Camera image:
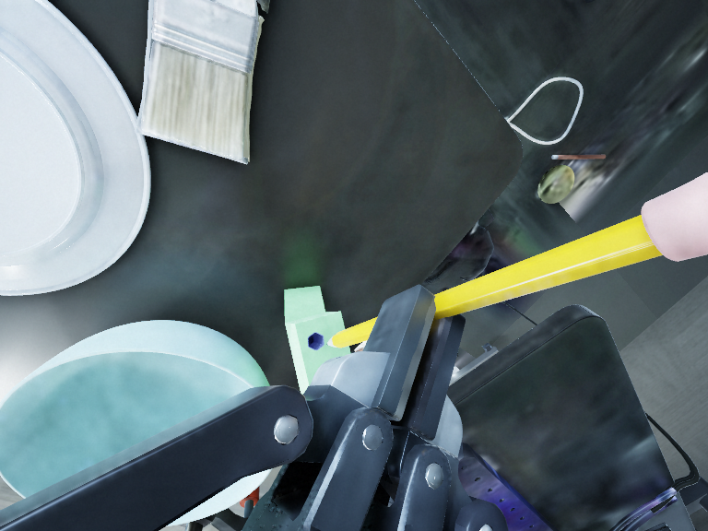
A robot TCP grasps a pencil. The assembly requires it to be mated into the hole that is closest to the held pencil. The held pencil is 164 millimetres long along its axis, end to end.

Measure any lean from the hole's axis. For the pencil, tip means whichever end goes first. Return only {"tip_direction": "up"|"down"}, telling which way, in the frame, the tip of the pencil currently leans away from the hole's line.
{"tip_direction": "down"}

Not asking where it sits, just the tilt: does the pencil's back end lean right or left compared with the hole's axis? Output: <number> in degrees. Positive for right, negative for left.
8

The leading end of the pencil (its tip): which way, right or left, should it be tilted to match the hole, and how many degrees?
Right, 8°
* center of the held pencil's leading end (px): [327, 344]
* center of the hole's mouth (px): [315, 341]
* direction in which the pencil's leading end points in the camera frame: [-0.46, 0.33, 0.82]

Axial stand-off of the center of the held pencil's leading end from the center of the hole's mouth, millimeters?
Can't tell exactly when looking along the axis: about 12 to 33 mm. A side view would help.
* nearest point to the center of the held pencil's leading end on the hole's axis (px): [327, 344]
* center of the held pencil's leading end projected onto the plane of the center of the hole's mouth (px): [315, 341]
